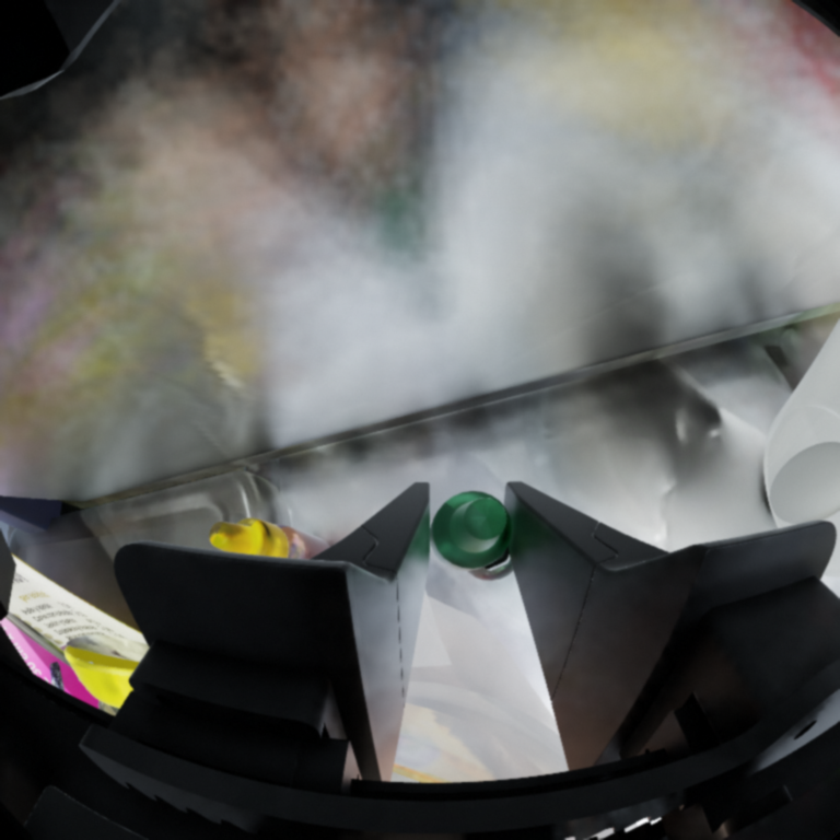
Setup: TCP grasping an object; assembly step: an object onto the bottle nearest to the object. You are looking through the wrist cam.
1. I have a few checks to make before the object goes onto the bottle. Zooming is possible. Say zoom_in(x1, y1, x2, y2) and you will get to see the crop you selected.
zoom_in(400, 410, 580, 590)
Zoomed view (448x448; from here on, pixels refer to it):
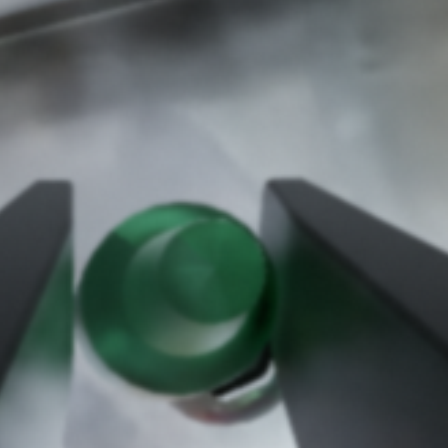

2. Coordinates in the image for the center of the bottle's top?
[216, 331]

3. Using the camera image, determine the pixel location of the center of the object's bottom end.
[164, 311]

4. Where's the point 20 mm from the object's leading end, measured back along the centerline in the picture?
[183, 283]

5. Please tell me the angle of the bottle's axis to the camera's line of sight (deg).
8

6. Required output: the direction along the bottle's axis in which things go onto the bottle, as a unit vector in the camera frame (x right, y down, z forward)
[0.26, 0.39, 0.88]

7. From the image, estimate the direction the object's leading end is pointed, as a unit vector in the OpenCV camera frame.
[0.02, 0.40, 0.92]

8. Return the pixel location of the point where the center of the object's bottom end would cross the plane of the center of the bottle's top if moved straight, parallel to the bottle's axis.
[178, 323]

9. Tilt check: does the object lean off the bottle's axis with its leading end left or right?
left

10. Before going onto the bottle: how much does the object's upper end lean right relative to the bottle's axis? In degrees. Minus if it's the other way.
14

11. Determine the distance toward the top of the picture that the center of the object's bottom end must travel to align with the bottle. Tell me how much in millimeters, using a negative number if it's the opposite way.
-1

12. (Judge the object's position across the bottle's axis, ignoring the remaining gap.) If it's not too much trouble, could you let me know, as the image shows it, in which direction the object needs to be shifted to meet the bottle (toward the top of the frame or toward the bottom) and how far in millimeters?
Toward the bottom of the frame, 1 mm

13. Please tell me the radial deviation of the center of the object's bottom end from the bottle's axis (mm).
5
